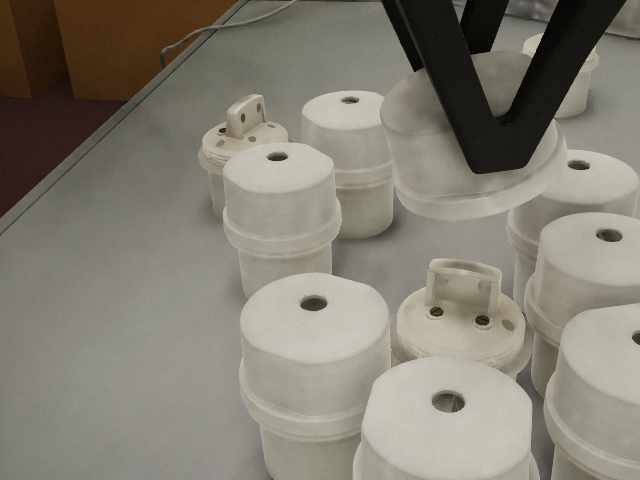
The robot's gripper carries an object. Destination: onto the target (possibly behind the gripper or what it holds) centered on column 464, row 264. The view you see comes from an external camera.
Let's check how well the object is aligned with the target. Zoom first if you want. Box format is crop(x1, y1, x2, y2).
crop(330, 90, 580, 340)
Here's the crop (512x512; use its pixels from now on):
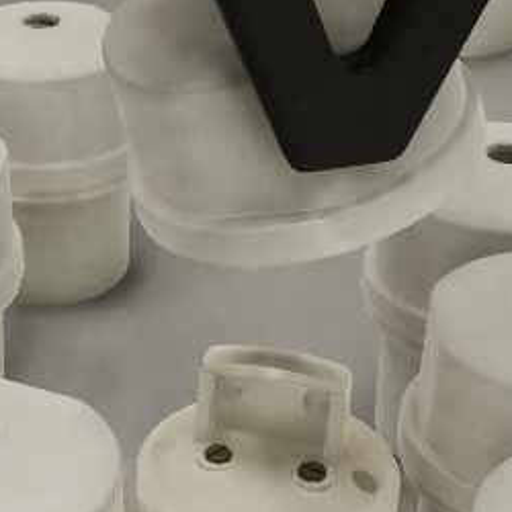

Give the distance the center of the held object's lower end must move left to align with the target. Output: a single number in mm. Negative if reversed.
2.8

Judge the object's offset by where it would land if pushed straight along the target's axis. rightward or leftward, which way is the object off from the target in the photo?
rightward

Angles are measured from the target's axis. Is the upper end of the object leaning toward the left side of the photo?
Yes

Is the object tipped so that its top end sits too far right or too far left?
left

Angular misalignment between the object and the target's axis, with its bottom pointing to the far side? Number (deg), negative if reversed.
5

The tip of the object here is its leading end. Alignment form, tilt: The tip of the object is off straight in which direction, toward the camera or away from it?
The tip is off straight by 5° away from the camera.

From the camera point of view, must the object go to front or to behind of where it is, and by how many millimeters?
To behind, 8.9 mm
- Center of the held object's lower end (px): (306, 162)
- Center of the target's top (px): (275, 357)
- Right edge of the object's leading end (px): (487, 129)
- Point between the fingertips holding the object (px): (291, 82)
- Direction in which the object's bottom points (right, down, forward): [0.32, 0.79, 0.53]
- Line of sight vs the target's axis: 57°
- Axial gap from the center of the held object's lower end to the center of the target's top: 39.5 mm
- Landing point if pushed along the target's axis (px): (292, 389)
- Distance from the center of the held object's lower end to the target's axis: 9.4 mm
